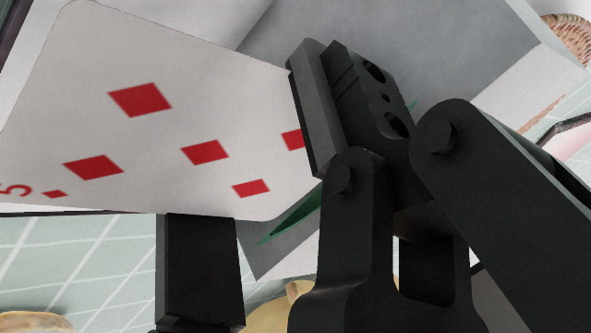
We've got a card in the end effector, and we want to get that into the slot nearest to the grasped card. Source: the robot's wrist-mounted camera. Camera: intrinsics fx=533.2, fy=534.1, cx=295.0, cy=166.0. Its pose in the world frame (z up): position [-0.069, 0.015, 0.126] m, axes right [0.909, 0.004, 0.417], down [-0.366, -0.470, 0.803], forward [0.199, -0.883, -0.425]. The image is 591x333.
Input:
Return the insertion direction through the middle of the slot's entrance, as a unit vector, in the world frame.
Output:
[0.74, -0.67, 0.00]
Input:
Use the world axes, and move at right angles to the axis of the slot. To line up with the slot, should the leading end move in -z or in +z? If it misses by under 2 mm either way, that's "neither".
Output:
+z
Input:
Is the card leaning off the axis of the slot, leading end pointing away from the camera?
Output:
No
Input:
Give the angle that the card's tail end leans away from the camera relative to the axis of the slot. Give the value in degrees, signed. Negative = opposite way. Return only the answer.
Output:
4
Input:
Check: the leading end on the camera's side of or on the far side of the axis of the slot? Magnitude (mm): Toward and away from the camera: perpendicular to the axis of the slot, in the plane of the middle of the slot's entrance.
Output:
1 mm to the far side
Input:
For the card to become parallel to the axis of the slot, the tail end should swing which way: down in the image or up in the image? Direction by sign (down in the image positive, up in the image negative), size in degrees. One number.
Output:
5
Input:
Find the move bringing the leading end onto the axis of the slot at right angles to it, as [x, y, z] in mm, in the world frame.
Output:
[-1.5, -1.7, 3.9]
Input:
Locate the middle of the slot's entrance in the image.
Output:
(331, 187)
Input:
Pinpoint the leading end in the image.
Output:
(327, 172)
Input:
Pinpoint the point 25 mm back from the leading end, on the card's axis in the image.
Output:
(261, 160)
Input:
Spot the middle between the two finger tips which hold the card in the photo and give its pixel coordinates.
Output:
(256, 152)
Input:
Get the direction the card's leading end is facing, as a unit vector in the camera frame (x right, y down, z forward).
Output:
[0.71, 0.13, 0.69]
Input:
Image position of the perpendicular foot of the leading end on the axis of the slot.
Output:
(328, 187)
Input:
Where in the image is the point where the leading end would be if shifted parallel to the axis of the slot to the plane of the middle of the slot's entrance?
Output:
(330, 172)
